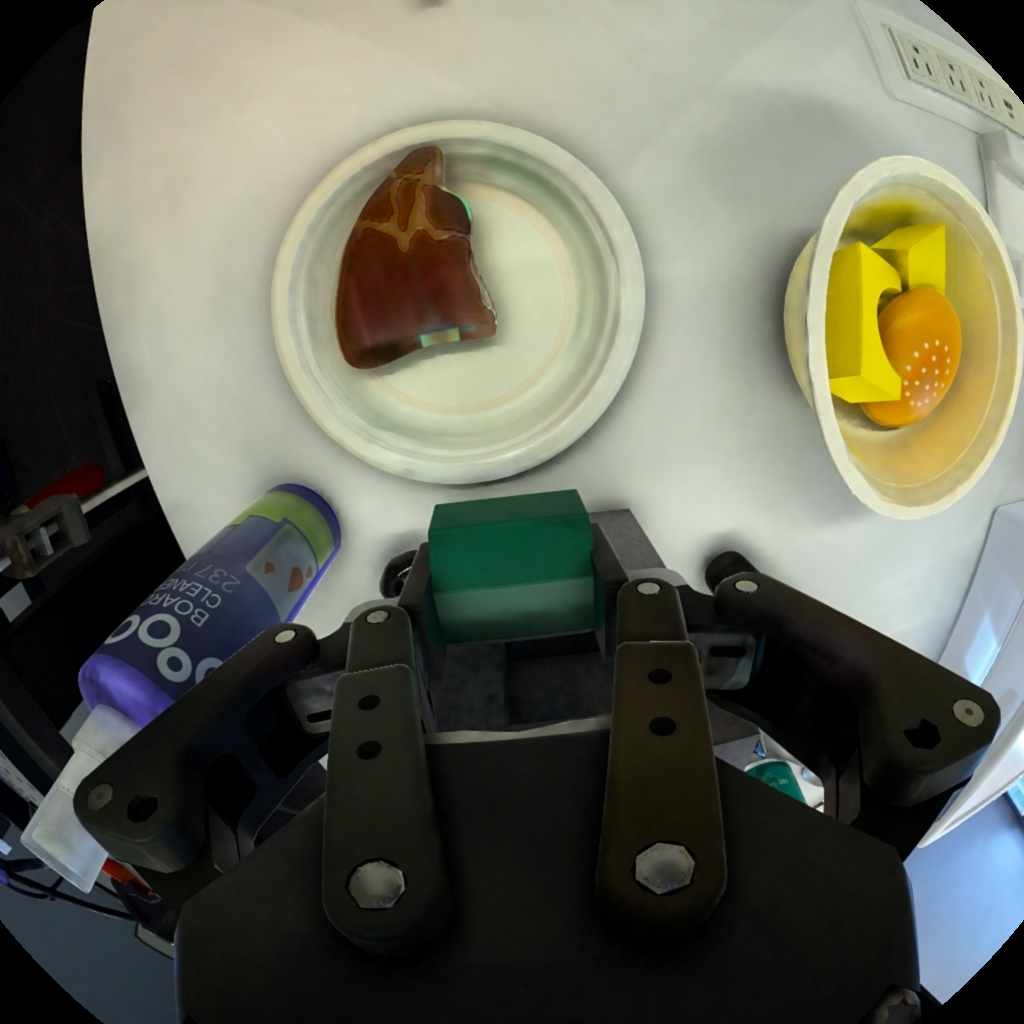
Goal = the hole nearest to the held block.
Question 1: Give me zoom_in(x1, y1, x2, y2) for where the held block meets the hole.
zoom_in(380, 410, 810, 840)
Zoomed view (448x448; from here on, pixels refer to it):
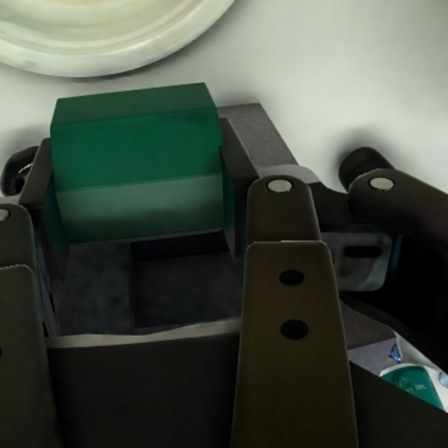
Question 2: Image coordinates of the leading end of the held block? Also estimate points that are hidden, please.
(146, 222)
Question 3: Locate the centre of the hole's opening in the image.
(203, 264)
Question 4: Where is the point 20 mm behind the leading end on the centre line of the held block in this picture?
(139, 164)
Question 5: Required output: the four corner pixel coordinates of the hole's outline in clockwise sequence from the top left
(127, 227), (260, 211), (297, 306), (129, 328)
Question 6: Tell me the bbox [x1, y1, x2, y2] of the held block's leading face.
[75, 195, 220, 250]
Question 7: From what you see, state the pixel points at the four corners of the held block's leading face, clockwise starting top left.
(79, 209), (208, 195), (220, 234), (75, 250)
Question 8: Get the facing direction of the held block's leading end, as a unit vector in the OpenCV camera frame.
[0.10, 0.90, 0.42]
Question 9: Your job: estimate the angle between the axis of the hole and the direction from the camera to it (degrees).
46°
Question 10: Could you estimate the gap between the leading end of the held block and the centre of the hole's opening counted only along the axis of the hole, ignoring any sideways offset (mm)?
4 mm
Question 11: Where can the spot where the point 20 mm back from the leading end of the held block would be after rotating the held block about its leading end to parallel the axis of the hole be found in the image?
(139, 163)
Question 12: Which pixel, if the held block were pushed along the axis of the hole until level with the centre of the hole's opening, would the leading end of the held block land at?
(147, 233)
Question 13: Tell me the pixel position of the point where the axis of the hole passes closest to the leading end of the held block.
(203, 252)
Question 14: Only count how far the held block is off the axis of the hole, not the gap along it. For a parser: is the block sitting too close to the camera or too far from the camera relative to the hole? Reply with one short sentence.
It is too far from the camera.
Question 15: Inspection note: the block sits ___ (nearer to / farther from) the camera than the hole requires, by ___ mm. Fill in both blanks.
Farther from, 15 mm
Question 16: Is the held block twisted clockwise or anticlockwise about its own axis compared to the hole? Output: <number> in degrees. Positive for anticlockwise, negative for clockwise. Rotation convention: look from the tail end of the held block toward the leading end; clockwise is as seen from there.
1
